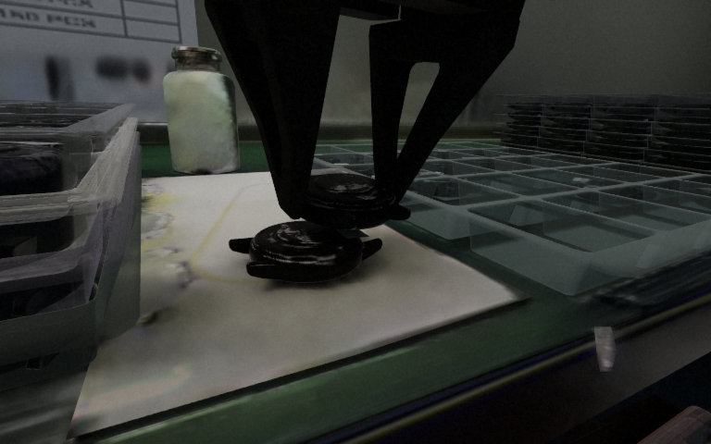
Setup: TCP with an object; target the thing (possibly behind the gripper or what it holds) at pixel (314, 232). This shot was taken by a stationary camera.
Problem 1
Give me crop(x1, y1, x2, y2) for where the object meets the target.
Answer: crop(220, 70, 460, 310)
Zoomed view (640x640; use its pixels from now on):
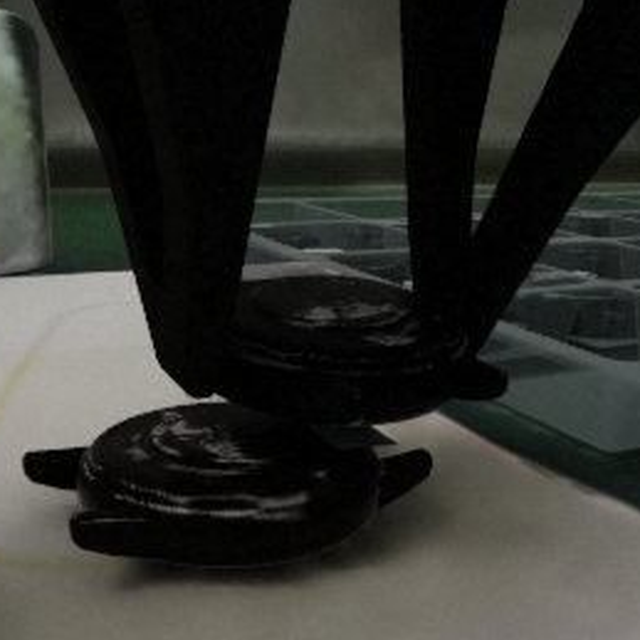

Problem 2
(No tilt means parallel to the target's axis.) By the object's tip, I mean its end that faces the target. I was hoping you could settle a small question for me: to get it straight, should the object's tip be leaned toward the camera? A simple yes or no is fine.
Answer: Yes

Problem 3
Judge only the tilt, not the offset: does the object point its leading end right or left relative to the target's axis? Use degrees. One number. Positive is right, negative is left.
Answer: -3.8

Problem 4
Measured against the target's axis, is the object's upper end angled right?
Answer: yes

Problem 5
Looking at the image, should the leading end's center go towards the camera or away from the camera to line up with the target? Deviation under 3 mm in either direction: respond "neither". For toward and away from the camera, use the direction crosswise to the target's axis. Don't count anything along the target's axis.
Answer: towards

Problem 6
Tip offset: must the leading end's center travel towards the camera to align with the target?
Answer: yes
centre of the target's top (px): (251,432)
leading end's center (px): (324,372)
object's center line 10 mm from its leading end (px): (330,313)
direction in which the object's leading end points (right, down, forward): [-0.11, 0.91, 0.40]
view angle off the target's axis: 70.3°
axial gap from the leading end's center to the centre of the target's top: 6.3 mm
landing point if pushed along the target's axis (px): (323,410)
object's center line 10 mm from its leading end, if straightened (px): (325,311)
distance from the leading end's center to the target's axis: 15.6 mm
